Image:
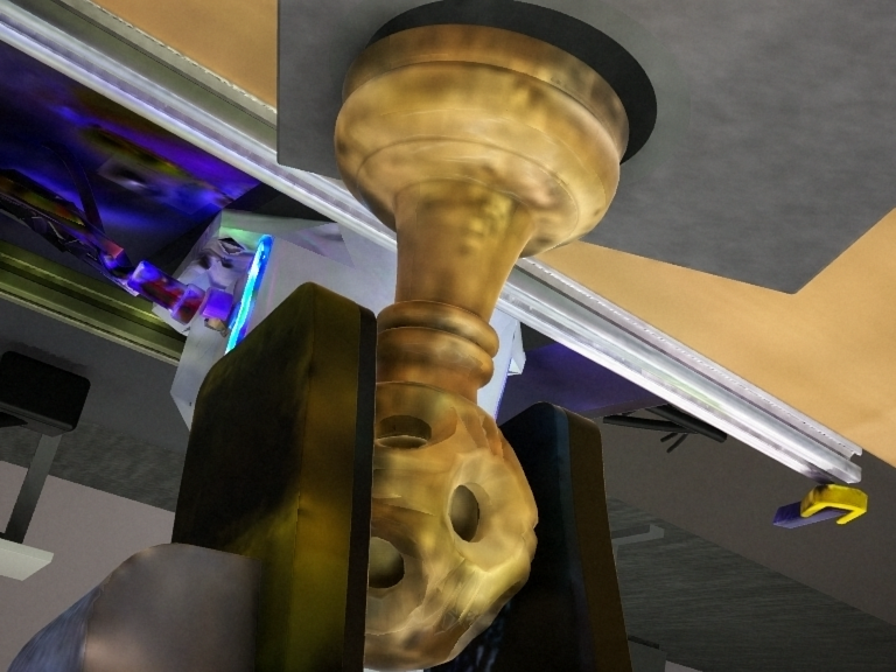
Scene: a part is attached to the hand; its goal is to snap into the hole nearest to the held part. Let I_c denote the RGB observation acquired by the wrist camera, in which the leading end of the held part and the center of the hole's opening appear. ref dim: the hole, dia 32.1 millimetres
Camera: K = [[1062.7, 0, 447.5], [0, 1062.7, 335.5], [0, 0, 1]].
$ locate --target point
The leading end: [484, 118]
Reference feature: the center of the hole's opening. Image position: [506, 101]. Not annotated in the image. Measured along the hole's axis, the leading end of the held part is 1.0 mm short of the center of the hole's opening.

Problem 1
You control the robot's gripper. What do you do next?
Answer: Shift the part 1.9 mm to the right and 2.4 mm toward the viewer. Then guide it straight in.
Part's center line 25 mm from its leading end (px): [441, 322]
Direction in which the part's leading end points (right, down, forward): [0.19, -0.90, 0.39]
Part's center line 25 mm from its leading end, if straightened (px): [439, 323]
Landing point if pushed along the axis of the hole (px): [486, 110]
